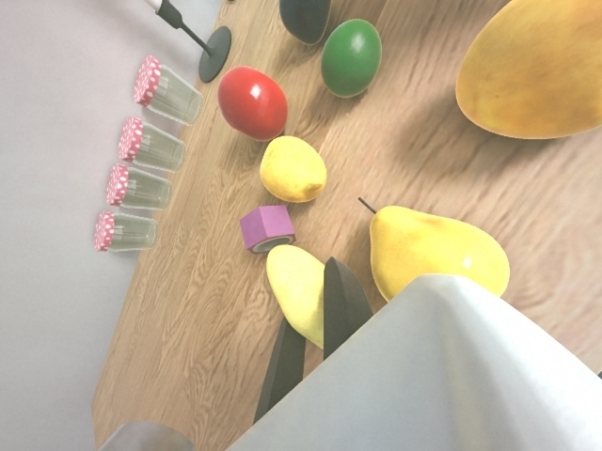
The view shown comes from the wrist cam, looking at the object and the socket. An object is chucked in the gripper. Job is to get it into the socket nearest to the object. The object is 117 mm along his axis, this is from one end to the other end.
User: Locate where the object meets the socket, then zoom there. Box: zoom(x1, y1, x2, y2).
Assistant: zoom(180, 190, 340, 350)
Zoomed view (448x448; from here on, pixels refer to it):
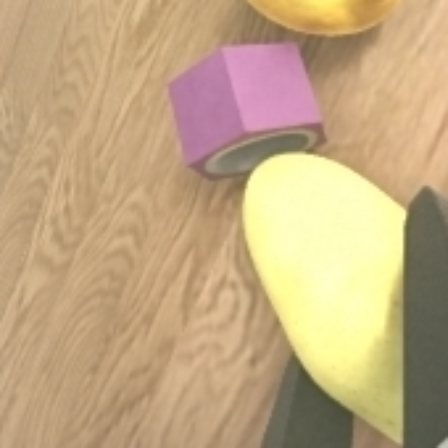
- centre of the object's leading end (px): x=262, y=166
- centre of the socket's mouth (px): x=262, y=153
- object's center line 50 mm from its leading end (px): x=351, y=269
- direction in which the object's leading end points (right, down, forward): [-0.65, -0.65, 0.39]
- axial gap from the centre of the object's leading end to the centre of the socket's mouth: 6.0 mm
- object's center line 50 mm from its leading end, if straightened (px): x=301, y=301

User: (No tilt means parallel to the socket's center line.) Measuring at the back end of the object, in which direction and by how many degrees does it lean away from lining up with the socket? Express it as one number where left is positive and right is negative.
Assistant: -22°

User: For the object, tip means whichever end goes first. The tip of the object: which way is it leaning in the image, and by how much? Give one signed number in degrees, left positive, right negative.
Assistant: 22°

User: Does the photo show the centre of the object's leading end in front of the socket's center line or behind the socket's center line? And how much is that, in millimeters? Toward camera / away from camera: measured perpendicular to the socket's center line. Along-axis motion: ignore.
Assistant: Unclear from this view: probably between 16.0 mm in front and 1.0 mm in front. I'd look again from closer, or from another side.

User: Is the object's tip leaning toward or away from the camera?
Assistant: It's leaning away from the camera.

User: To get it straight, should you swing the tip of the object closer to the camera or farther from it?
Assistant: closer
